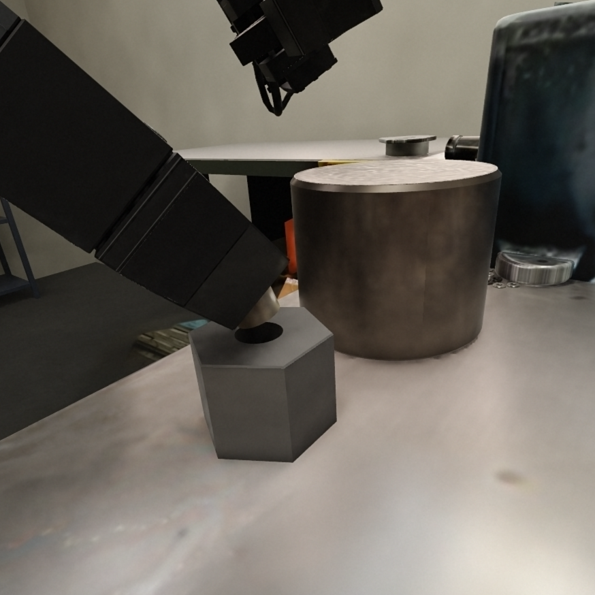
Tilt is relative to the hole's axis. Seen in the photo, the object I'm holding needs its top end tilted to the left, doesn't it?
No
